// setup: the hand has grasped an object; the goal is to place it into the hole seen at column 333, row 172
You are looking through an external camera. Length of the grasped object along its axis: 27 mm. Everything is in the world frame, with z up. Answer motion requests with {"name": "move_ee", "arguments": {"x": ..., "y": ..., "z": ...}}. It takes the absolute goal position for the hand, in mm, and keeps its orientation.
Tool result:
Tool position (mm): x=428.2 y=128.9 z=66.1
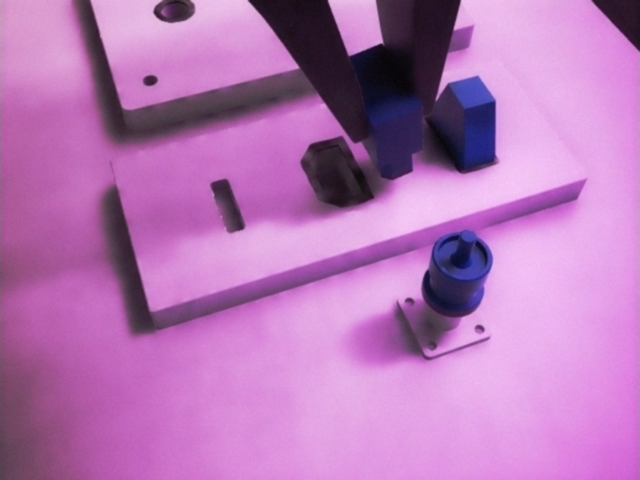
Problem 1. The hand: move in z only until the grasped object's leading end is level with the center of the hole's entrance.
{"name": "move_ee", "arguments": {"x": 428.2, "y": 128.9, "z": 60.4}}
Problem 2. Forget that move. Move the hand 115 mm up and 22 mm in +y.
{"name": "move_ee", "arguments": {"x": 428.2, "y": 150.9, "z": 181.1}}
